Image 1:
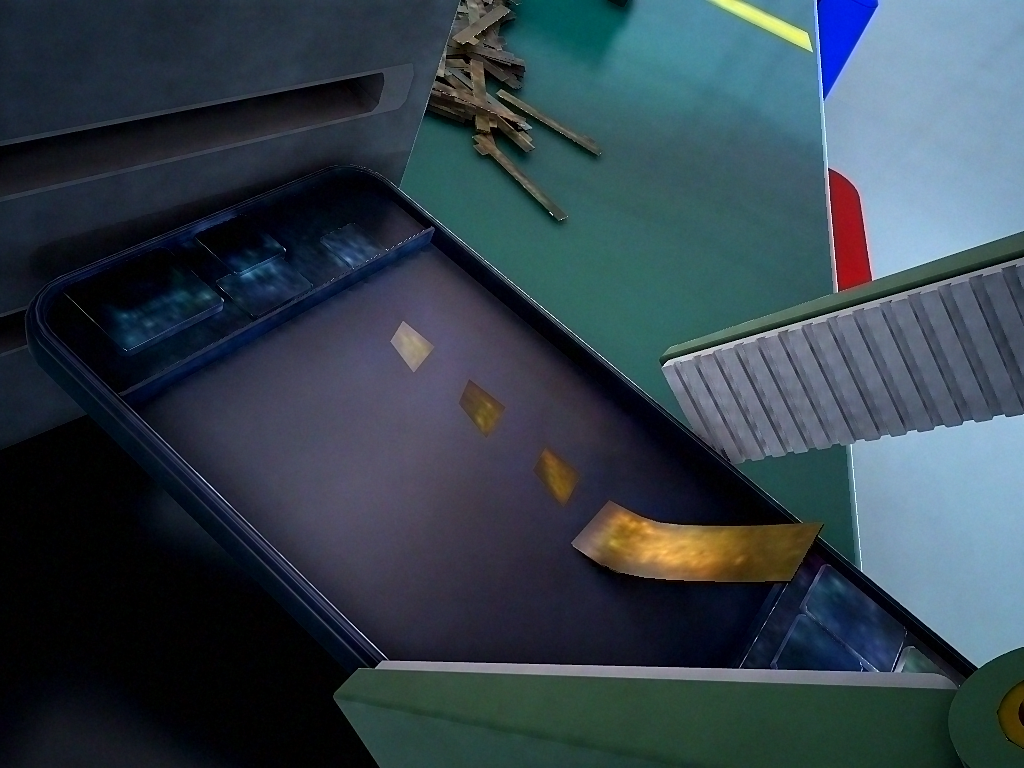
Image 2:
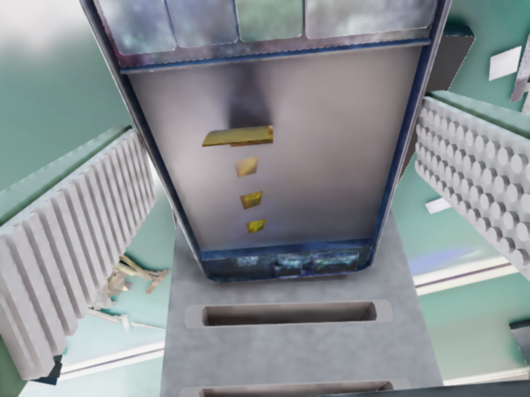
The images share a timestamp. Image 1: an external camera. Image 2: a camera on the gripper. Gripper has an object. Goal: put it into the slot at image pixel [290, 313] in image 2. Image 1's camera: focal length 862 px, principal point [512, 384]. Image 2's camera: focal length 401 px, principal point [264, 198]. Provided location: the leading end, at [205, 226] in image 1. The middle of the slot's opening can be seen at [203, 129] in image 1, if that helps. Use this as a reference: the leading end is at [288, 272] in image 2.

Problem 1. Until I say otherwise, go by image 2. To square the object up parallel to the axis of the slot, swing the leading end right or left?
Left

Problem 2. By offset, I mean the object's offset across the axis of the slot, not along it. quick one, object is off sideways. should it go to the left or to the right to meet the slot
to the right

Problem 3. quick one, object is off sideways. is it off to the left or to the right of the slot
to the left

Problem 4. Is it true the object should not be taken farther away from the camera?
Yes

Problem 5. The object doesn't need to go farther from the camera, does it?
No, it doesn't.

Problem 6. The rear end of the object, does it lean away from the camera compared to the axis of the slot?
No

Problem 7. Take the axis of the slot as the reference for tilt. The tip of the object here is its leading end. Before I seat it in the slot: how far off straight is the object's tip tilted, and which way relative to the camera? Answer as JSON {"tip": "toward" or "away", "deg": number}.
{"tip": "away", "deg": 2.0}
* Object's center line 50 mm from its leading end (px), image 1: [410, 408]
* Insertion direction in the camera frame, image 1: [-0.67, -0.69, 0.27]
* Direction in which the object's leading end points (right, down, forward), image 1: [-0.75, -0.64, 0.19]
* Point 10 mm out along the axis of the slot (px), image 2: [292, 304]
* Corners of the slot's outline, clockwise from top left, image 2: [202, 306], [373, 301], [378, 320], [201, 326]
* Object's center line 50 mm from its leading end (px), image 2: [283, 210]
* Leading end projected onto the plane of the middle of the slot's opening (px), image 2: [287, 276]
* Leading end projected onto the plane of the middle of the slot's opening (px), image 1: [193, 212]

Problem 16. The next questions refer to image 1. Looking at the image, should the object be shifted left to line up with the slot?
No

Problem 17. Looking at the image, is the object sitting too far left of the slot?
Yes
